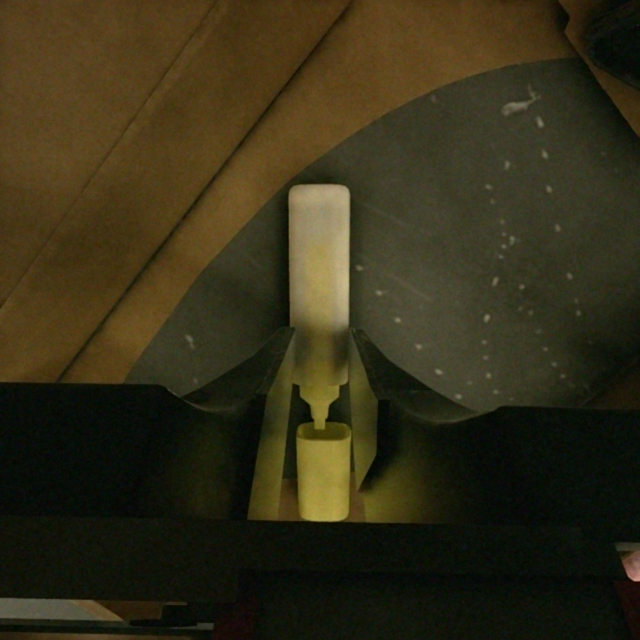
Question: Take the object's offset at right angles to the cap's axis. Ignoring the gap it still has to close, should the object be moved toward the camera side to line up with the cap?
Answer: No
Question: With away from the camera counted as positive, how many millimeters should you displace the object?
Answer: 1.7 mm
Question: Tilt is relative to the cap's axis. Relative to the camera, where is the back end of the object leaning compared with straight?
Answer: Away from the camera
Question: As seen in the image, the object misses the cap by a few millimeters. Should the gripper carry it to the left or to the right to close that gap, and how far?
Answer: To the right, 1.7 mm
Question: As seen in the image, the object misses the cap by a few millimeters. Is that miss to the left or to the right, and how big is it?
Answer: To the left, 1.7 mm
